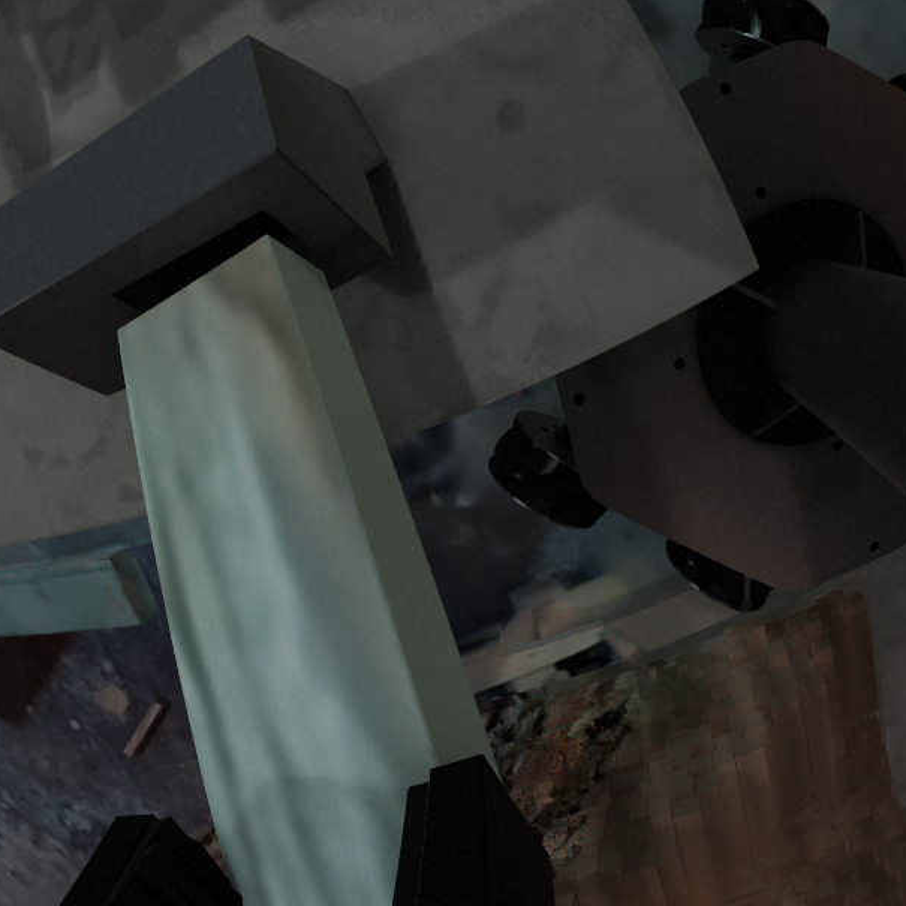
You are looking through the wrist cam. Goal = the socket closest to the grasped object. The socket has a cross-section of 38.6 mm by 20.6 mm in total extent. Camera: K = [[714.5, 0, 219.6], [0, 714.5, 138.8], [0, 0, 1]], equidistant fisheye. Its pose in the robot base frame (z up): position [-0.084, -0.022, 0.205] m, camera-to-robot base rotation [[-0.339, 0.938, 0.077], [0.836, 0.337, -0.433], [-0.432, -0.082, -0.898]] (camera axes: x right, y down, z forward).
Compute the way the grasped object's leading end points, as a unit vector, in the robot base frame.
[-0.51, -0.71, -0.49]

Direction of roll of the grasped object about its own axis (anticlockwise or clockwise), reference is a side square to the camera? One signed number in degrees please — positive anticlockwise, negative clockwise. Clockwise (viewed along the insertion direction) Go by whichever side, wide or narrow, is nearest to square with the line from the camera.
30.8

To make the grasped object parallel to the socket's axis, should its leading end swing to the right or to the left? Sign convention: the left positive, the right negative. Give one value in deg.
-5.0

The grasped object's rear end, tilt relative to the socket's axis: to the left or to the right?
right

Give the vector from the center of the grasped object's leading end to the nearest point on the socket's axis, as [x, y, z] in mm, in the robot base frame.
[0.2, -0.3, 0.1]

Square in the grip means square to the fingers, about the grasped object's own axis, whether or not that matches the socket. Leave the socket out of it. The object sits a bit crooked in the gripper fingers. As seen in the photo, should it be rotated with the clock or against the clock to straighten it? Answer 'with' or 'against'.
with

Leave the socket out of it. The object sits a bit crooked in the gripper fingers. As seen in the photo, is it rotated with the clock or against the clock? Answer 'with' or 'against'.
against

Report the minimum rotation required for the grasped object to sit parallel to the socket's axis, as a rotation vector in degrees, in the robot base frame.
[4, 0, -4]

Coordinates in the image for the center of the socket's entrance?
[214, 276]

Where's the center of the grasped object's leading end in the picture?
[219, 301]

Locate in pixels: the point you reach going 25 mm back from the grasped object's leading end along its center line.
[248, 414]

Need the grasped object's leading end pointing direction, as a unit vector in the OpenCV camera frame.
[-0.21, -0.68, 0.71]

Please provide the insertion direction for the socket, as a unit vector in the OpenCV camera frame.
[-0.12, -0.69, 0.71]

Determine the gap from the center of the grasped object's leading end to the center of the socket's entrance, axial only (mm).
6

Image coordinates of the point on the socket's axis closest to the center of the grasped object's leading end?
[217, 302]

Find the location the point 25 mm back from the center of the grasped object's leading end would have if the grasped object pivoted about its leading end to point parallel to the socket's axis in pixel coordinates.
[236, 416]

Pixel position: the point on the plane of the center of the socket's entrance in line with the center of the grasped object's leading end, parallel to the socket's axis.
[215, 275]
